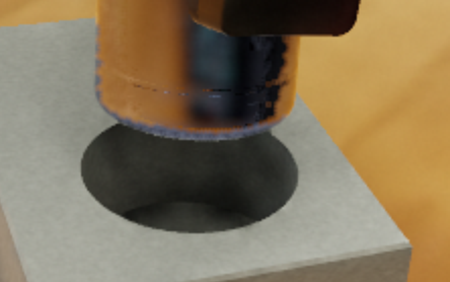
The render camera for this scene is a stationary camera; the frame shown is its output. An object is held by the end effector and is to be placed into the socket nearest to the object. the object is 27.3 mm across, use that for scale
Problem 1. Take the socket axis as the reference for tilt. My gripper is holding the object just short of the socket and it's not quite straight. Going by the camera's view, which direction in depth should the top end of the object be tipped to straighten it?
Toward the camera
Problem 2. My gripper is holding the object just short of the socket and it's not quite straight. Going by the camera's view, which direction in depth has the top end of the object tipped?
Away from the camera
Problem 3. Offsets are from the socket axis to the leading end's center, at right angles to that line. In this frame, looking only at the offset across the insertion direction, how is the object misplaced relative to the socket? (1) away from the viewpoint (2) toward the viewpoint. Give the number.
1
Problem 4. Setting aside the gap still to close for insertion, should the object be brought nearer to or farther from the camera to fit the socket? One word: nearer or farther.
nearer
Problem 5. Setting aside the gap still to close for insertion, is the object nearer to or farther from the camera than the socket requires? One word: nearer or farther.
farther
